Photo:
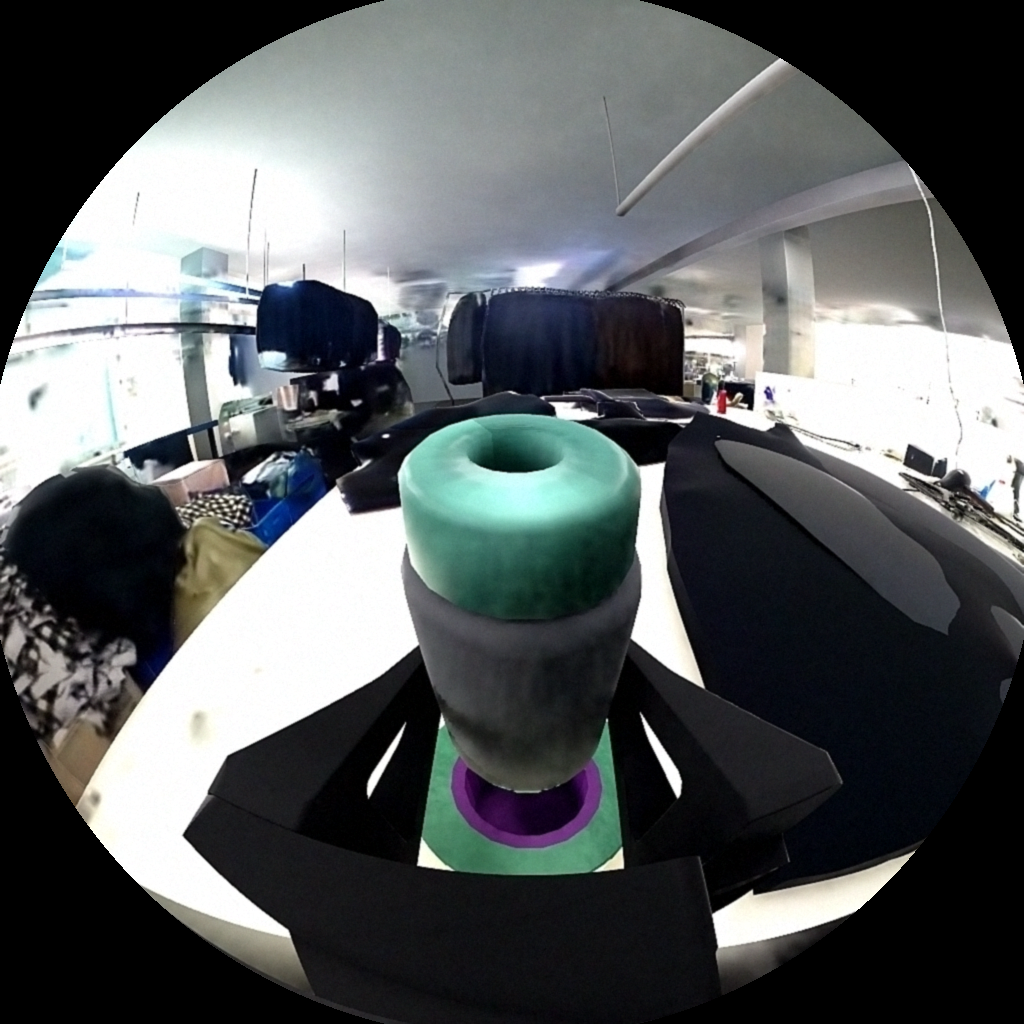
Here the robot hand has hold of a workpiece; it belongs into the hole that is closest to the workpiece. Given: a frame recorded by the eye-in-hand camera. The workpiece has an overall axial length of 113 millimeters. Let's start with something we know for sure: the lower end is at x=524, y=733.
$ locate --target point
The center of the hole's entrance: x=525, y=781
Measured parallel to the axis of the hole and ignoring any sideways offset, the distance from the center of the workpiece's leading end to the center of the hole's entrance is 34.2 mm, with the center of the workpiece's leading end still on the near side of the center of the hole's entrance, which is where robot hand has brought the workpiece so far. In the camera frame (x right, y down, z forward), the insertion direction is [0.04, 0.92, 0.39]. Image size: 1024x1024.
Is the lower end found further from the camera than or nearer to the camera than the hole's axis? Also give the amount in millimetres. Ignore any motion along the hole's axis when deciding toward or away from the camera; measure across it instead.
5.3 mm further
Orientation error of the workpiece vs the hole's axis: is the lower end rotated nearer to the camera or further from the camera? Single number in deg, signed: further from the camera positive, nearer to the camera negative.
11
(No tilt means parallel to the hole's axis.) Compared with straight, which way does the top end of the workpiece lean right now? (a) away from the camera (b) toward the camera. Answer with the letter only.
b
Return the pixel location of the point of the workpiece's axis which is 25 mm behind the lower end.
x=524, y=706
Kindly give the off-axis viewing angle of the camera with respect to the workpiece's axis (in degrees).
21
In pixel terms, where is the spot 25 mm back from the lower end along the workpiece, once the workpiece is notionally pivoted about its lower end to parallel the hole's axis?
x=523, y=694
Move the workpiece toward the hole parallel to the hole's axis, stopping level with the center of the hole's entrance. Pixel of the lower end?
x=525, y=771
